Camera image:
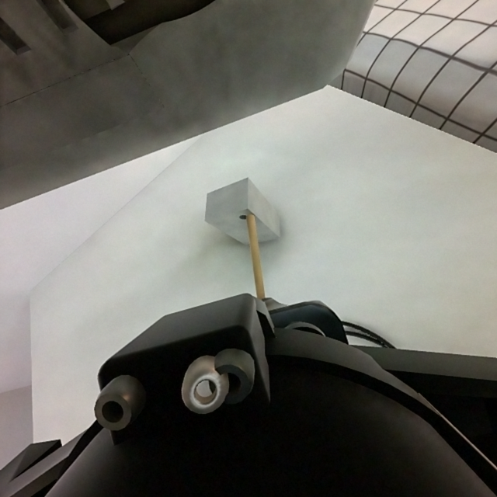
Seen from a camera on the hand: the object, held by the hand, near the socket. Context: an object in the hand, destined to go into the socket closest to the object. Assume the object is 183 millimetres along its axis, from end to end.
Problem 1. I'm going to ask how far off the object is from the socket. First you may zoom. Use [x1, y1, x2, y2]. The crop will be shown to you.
[170, 180, 270, 280]
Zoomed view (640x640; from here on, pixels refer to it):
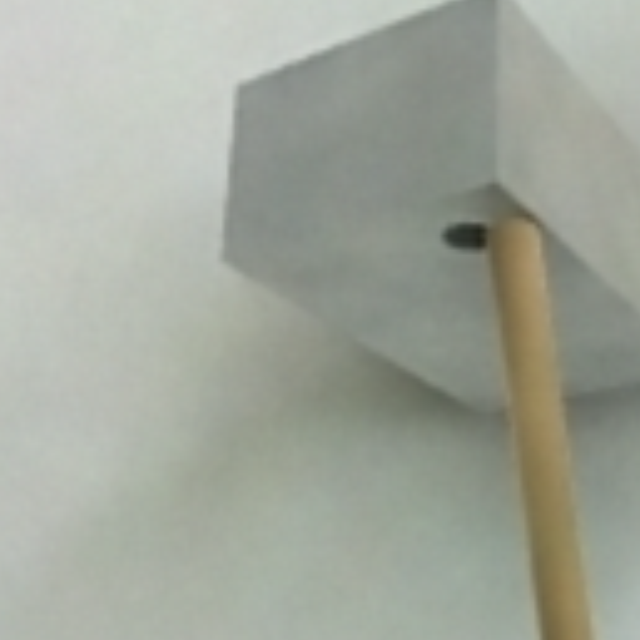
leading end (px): [511, 233]
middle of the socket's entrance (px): [470, 236]
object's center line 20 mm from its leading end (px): [531, 377]
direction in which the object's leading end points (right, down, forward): [-0.12, -0.93, 0.34]
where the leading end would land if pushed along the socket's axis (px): [511, 218]
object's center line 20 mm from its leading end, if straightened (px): [511, 379]

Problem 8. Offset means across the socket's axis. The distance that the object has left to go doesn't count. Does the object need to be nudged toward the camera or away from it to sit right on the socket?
Away from it

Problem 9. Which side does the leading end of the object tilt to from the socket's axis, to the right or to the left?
left

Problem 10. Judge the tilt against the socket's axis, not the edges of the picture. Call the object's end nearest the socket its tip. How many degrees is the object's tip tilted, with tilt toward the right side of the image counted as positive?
-7°
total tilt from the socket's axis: 7°
